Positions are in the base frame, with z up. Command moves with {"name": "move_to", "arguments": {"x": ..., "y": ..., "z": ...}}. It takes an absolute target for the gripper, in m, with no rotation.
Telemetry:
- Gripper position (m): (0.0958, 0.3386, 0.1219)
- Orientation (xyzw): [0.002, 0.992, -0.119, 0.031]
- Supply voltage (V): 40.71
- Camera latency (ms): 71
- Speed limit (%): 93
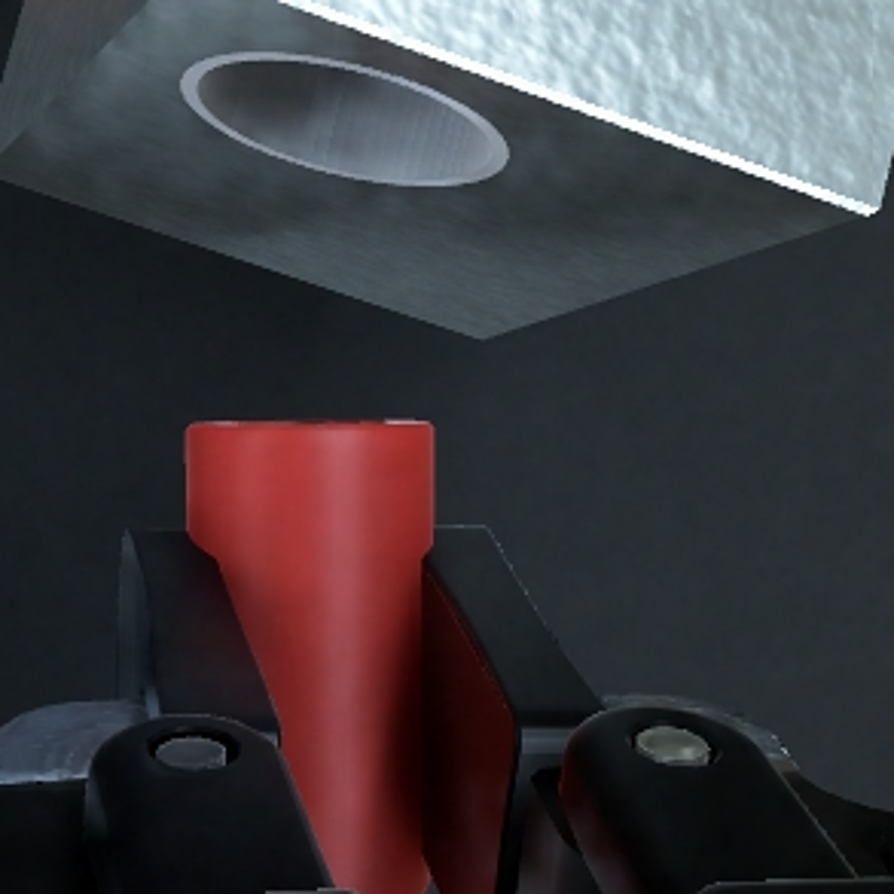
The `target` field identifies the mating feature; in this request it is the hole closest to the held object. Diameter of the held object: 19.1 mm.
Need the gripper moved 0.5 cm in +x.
{"name": "move_to", "arguments": {"x": 0.1008, "y": 0.3386, "z": 0.1219}}
